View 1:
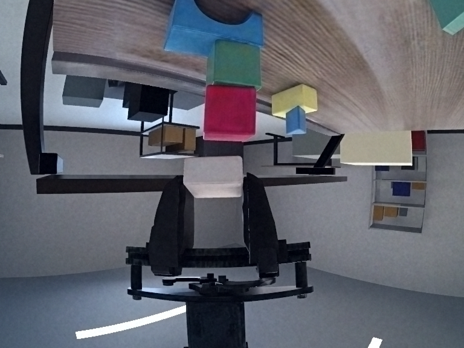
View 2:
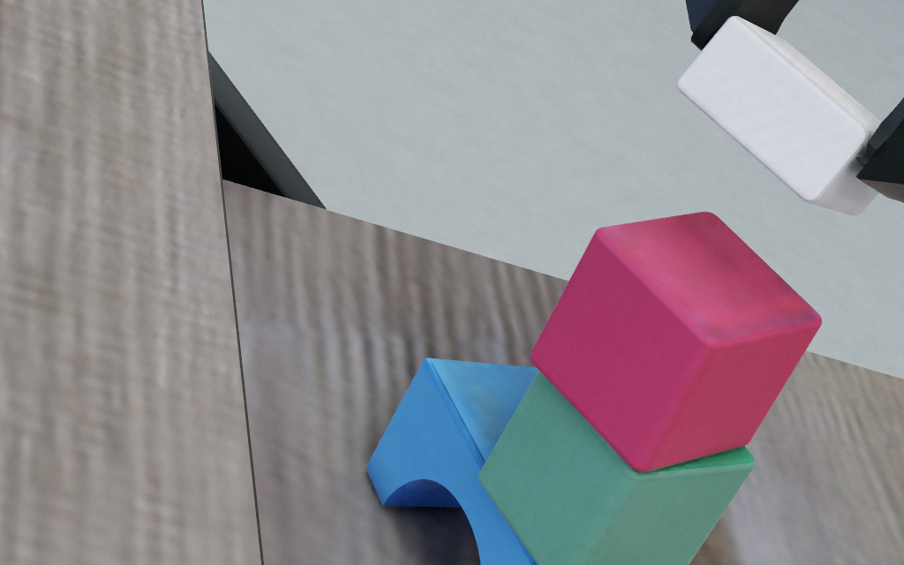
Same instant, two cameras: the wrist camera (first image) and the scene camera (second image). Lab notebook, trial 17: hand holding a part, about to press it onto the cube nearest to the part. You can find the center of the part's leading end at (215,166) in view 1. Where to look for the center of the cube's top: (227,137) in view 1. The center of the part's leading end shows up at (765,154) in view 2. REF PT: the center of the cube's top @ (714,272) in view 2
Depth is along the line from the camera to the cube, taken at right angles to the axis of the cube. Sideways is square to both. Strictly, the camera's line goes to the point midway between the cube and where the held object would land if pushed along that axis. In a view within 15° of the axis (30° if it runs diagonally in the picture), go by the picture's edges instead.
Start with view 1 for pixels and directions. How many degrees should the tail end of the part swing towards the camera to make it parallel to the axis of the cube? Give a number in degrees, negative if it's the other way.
-21
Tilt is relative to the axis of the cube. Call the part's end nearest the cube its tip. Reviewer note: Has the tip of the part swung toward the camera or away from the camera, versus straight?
The tip has swung 21° away from the camera.
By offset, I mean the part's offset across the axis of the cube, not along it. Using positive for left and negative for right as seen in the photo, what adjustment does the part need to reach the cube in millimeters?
-6.6 mm
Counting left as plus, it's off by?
6.6 mm
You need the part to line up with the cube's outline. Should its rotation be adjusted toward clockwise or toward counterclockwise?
It should be adjusted toward clockwise.
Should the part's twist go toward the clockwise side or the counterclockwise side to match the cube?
clockwise
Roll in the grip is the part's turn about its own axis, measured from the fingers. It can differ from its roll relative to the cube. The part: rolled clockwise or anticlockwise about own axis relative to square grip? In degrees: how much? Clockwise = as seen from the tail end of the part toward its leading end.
1° anticlockwise
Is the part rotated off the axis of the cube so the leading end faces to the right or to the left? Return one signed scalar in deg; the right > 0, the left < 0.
-1
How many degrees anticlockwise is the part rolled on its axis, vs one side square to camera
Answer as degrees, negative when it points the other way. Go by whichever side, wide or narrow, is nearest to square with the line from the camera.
6
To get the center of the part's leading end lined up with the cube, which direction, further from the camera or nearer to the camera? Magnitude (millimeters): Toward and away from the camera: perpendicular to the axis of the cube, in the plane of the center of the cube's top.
8.4 mm further
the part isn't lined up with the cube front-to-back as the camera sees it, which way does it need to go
back, away from the camera
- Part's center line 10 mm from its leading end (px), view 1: (215,182)
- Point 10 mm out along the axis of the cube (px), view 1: (226,153)
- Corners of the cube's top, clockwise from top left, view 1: (203,133), (256,135), (245,142), (202,140)
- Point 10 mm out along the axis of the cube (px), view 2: (742,225)
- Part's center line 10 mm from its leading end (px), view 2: (805,107)
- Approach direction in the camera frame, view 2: [-0.40, 0.75, 0.52]
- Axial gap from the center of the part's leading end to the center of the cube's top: 18.0 mm
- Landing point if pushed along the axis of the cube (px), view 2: (714,238)
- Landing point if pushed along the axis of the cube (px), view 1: (216,135)
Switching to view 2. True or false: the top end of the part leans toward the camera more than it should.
False
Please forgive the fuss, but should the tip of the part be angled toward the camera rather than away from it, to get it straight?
No
